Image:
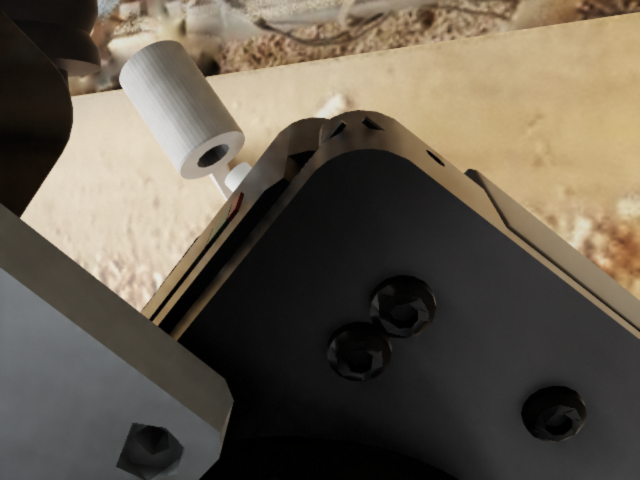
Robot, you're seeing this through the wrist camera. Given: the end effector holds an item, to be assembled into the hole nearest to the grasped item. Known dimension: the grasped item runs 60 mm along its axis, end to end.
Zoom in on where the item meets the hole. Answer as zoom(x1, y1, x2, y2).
zoom(180, 100, 280, 200)
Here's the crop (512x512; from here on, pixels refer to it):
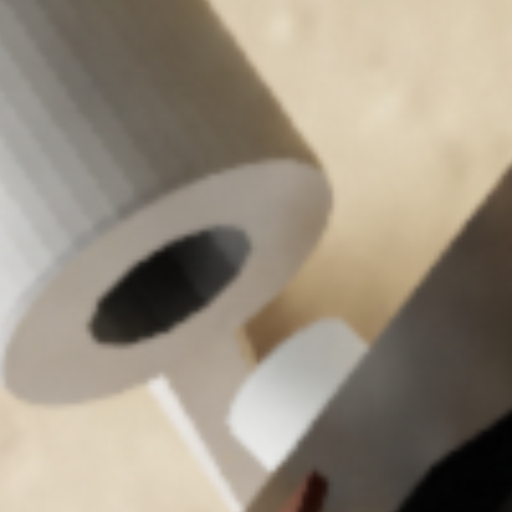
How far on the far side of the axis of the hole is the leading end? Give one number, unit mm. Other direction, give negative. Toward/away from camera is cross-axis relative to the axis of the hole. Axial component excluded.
4.4
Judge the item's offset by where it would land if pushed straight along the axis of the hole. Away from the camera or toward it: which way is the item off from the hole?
away
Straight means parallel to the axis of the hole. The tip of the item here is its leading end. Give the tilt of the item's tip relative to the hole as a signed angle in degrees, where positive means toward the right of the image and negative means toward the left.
-10°
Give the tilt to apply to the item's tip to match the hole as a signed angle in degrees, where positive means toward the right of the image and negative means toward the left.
+10°
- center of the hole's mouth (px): (170, 286)
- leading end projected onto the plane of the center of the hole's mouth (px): (228, 289)
